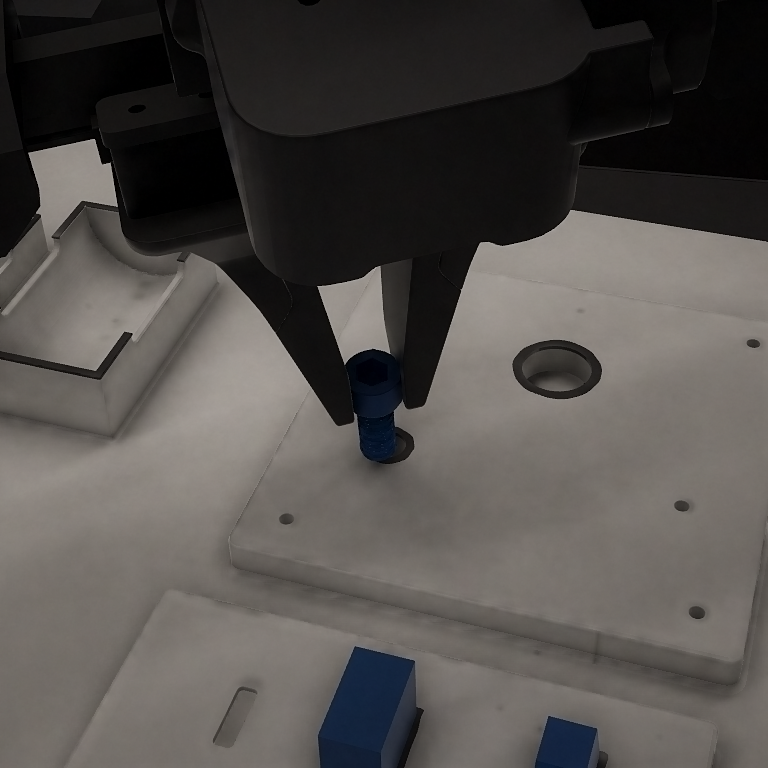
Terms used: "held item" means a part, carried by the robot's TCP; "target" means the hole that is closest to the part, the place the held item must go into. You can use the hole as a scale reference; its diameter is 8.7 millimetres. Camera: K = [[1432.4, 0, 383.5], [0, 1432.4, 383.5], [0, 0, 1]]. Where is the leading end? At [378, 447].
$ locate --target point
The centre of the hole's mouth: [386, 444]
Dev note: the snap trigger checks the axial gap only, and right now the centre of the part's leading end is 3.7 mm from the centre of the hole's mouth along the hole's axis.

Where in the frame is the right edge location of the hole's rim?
[405, 443]
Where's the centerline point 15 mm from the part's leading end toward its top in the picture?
[375, 409]
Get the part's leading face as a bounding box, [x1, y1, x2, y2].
[360, 433, 396, 462]
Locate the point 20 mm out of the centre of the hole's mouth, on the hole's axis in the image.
[385, 379]
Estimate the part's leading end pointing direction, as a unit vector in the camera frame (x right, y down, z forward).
[0.05, 0.60, 0.80]
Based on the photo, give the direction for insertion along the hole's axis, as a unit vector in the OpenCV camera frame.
[0.02, 0.75, 0.66]
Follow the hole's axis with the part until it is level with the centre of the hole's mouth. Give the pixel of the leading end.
[379, 459]
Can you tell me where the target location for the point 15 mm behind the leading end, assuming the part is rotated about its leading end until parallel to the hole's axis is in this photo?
[377, 399]
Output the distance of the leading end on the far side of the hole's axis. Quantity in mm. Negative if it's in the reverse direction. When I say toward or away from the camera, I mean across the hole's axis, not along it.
-5
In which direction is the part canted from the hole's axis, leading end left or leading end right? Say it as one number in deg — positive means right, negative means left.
2
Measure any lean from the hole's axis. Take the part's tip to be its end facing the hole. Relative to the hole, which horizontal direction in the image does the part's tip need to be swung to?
Left
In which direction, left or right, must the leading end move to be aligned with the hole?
Right
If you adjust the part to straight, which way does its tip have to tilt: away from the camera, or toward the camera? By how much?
Toward the camera, 12 degrees
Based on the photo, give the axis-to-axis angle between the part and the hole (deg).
12
